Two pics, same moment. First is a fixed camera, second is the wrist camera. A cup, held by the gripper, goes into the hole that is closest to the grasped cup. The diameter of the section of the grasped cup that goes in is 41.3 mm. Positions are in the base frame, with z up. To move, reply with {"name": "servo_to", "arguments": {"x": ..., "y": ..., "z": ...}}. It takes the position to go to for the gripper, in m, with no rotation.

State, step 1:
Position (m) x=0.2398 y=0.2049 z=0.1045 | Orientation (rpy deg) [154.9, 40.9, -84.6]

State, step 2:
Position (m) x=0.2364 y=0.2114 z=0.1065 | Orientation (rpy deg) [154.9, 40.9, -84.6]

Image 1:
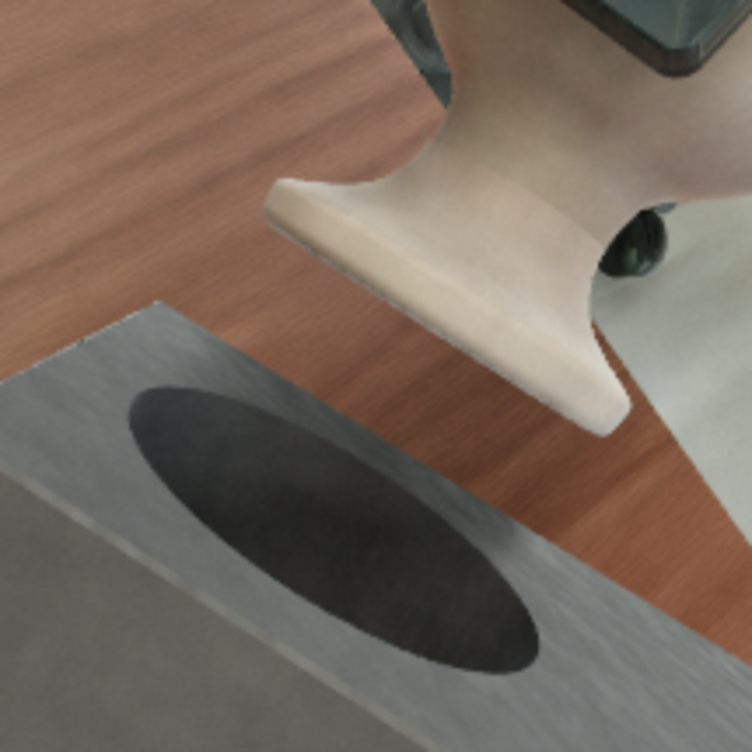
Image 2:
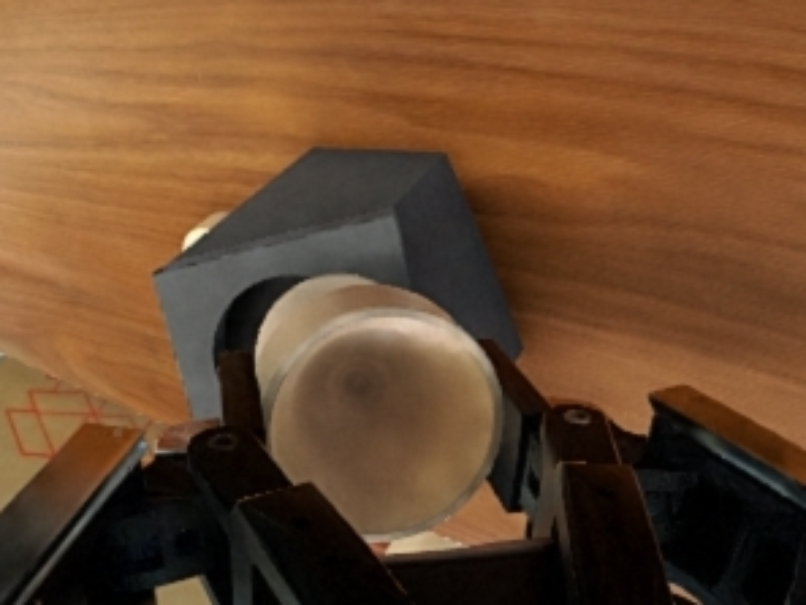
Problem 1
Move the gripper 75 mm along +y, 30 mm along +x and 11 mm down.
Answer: {"name": "servo_to", "arguments": {"x": 0.2664, "y": 0.2864, "z": 0.0955}}

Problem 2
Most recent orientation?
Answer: [154.9, 40.9, -84.6]
